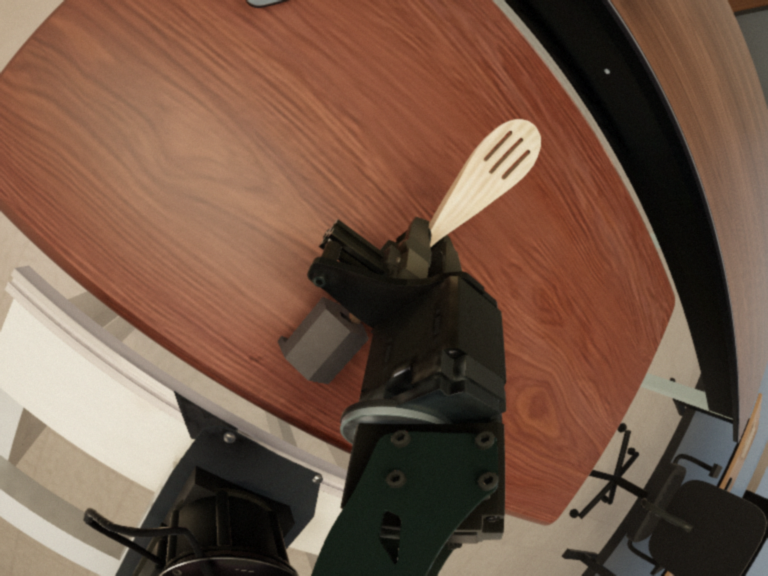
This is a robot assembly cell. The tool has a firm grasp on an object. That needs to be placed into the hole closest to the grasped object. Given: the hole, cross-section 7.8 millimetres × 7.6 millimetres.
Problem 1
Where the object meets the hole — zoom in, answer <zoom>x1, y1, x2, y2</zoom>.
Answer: <zoom>280, 270, 380, 370</zoom>
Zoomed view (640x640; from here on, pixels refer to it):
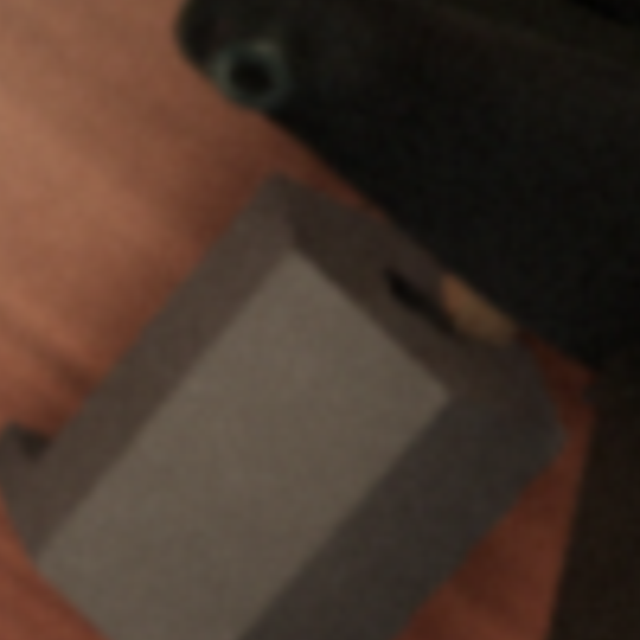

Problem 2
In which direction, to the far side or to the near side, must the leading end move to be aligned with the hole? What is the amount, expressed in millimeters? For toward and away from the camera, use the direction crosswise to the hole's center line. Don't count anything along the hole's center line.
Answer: Hard to tell from this view: somewhere between 7.0 mm to the near side and 3.0 mm to the far side. A closer look or another angle would help.

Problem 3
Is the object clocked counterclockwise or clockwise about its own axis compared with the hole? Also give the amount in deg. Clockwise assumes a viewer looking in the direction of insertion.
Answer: Hard to tell from this view: probably between 8° clockwise and 35° counterclockwise. A closer look or another angle would help.
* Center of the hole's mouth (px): (420, 303)
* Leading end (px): (470, 316)
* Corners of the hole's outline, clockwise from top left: (382, 263), (447, 309), (460, 345), (392, 298)
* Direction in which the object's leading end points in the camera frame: [-0.63, 0.67, 0.40]
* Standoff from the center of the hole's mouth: 1.1 mm
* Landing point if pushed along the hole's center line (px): (462, 325)
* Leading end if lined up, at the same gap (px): (428, 294)
